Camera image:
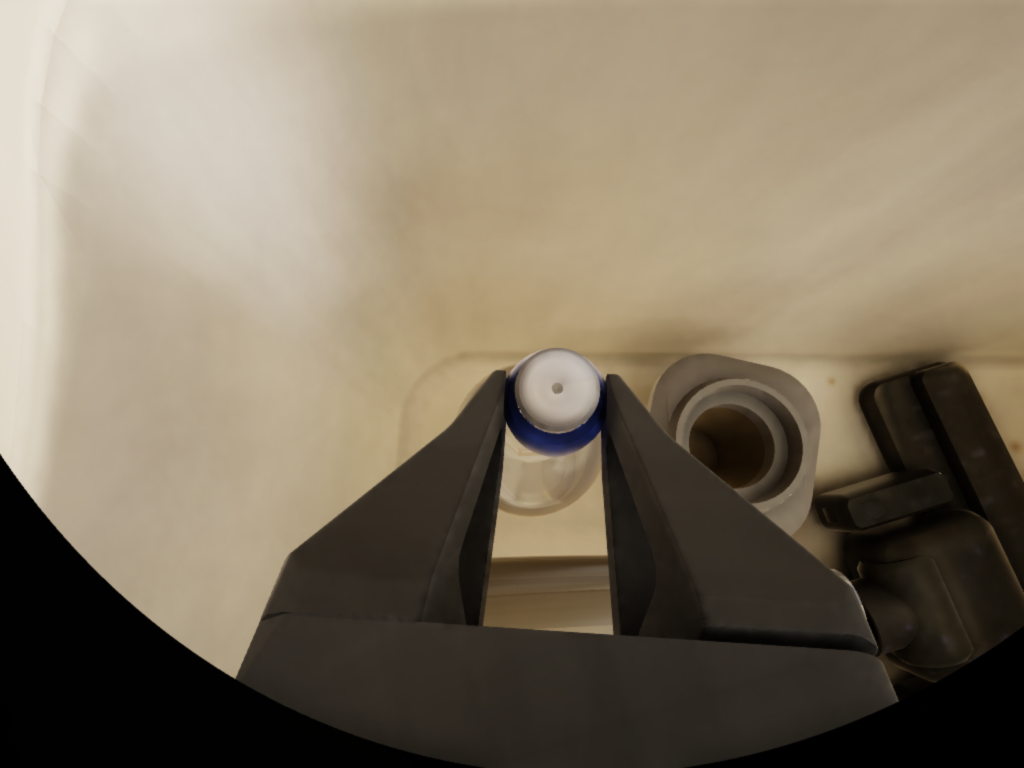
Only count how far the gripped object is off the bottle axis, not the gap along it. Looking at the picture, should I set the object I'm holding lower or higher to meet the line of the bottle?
lower

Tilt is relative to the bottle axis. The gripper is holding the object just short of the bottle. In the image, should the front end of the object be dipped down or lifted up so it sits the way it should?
down

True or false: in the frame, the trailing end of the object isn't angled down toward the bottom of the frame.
False

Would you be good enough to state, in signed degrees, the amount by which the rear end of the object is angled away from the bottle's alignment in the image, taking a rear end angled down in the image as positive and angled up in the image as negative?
+2°

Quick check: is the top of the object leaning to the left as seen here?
Yes.

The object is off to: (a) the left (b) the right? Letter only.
b

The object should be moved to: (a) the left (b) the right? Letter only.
a

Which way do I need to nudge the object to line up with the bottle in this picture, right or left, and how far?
Left, 6.1 mm
